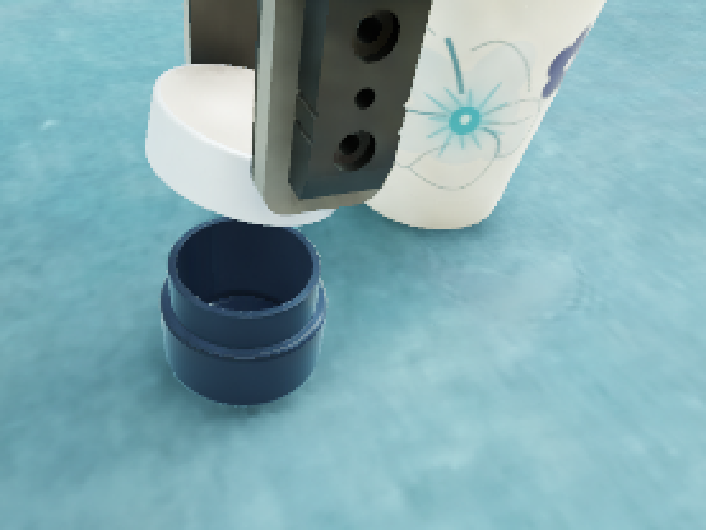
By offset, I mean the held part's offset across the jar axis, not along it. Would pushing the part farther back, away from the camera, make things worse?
No
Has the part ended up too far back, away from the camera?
No
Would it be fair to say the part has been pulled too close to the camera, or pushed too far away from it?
pulled
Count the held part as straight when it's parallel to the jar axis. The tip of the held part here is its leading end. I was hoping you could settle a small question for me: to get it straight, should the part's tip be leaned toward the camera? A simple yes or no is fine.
No
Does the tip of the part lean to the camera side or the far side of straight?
It leans to the camera side, by 5°.
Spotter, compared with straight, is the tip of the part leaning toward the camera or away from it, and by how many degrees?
Toward the camera, 5°
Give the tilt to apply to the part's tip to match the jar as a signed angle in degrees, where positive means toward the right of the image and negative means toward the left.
+13°
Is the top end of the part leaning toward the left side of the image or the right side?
Right side
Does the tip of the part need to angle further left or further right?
Further right
